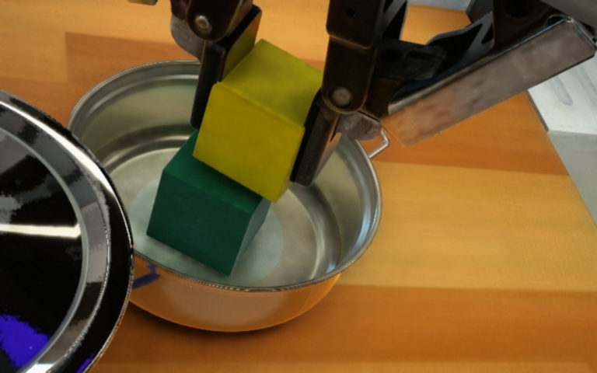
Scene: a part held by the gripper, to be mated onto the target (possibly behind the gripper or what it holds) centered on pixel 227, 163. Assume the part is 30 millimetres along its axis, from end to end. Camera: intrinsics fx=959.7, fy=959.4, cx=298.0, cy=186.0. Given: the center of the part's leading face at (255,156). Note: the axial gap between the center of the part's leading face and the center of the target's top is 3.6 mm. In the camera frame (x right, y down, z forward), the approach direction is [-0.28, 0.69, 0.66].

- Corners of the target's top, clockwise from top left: (204,117), (288,158), (252,214), (161,169)
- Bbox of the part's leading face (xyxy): [191, 111, 316, 205]
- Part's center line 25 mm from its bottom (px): (277,93)
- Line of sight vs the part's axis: 50°
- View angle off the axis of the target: 48°
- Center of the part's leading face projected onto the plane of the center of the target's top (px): (252,164)
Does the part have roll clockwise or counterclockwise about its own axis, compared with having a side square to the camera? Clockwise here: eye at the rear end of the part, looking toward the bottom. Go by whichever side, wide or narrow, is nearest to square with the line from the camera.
Clockwise
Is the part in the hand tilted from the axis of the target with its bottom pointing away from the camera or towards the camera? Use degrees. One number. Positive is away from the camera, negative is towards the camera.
0
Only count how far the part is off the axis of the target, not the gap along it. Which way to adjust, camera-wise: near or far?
Near.
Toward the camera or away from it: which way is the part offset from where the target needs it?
Away
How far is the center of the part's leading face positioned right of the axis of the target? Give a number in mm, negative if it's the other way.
7
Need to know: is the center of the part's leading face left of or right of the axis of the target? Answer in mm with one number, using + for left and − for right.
-7
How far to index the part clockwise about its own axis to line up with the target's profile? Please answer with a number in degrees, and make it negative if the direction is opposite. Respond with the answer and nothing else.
-6
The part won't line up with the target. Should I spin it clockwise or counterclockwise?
Spin it 6° counterclockwise.
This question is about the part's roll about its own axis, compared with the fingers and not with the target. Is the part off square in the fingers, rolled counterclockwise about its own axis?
No
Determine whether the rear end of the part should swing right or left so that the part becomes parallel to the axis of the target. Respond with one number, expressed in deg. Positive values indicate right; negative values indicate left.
0
